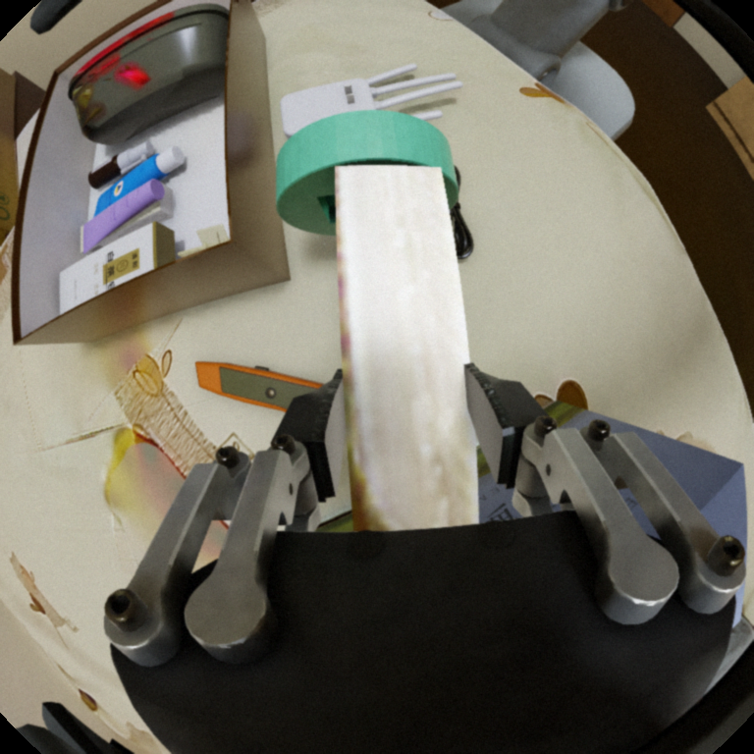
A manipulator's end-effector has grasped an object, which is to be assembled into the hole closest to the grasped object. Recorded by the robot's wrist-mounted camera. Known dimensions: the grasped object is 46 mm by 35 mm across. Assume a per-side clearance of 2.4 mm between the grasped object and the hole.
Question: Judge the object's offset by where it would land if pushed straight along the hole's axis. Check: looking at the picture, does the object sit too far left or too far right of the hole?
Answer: Too far right
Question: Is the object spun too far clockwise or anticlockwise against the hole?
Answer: clockwise
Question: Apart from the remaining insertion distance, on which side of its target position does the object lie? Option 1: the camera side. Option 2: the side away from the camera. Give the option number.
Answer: 1
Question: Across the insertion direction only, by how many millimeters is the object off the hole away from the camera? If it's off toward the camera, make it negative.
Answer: -33.5 mm
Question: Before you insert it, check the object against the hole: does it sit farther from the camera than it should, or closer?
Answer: Closer
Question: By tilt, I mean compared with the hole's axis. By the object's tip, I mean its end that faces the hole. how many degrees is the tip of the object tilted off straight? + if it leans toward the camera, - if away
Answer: -9.0°
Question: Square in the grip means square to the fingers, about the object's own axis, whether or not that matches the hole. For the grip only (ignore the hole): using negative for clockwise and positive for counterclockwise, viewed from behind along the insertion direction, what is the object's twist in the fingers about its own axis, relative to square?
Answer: -7.4°
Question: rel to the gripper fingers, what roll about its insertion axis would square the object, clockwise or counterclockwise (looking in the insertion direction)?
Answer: counterclockwise
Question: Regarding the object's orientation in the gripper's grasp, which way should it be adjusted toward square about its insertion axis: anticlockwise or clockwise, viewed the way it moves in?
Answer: Anticlockwise
